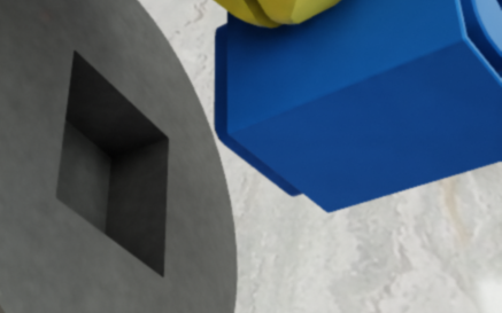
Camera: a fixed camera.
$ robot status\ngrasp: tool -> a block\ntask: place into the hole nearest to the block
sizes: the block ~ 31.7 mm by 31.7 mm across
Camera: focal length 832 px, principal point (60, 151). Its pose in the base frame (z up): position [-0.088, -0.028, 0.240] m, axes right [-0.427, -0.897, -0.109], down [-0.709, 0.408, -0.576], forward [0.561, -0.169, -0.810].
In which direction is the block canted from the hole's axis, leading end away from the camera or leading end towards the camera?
Away

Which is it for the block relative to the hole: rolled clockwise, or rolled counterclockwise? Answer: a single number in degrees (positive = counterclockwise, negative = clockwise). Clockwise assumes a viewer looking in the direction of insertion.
1

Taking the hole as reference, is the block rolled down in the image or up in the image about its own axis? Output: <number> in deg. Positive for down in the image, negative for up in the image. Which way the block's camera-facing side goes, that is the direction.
1

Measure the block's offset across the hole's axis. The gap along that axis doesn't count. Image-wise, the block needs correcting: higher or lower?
Lower

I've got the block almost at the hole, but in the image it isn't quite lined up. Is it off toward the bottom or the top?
top

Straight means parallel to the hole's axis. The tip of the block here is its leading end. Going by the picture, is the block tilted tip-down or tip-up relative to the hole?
tip-down

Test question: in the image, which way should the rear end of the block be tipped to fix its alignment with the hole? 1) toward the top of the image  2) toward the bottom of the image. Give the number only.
2

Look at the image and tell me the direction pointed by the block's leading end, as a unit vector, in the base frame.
[0.43, 0.66, -0.62]

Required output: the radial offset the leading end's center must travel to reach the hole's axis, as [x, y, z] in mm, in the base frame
[-0.3, -0.7, -1.3]

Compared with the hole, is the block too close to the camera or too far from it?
Too close

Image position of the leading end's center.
(255, 112)

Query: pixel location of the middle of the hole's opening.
(119, 164)

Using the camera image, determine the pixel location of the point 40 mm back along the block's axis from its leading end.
(474, 22)

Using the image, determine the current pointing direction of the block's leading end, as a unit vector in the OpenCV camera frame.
[-0.71, 0.32, 0.63]

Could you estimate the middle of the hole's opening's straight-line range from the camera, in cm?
17.5 cm

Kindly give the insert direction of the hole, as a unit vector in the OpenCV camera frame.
[-0.78, 0.29, 0.56]

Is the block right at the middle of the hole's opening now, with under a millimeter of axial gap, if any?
No

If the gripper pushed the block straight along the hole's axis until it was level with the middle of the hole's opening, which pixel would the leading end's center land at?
(114, 161)

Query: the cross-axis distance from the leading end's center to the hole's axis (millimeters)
1.5 mm
